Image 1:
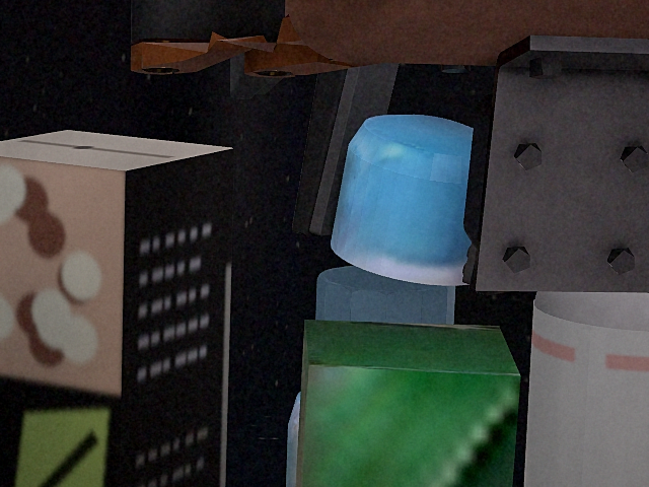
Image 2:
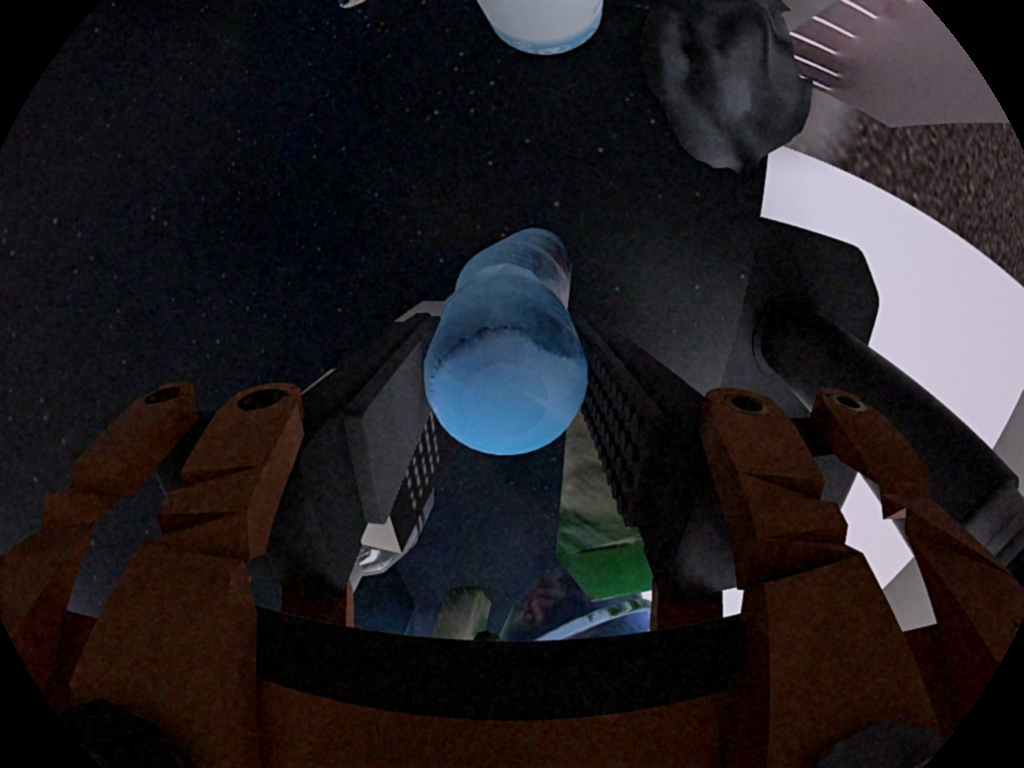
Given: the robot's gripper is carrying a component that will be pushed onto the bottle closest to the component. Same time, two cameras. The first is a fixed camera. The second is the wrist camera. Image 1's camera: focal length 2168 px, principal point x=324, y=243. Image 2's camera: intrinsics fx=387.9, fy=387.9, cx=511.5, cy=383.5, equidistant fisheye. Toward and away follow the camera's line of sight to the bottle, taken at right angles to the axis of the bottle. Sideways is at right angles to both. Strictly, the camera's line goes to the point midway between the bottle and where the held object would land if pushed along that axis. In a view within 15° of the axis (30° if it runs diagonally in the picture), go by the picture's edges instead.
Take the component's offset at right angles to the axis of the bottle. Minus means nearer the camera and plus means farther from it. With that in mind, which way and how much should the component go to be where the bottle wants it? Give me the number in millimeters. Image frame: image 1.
+3.0 mm

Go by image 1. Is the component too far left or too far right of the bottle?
right

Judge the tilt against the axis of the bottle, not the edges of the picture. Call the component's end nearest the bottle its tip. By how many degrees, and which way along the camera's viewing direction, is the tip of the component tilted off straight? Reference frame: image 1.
7° away from the camera

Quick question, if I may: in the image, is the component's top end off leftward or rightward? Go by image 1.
It is off 8° rightward.

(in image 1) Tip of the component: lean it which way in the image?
Right

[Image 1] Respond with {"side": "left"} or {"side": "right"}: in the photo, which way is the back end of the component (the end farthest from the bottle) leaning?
{"side": "right"}
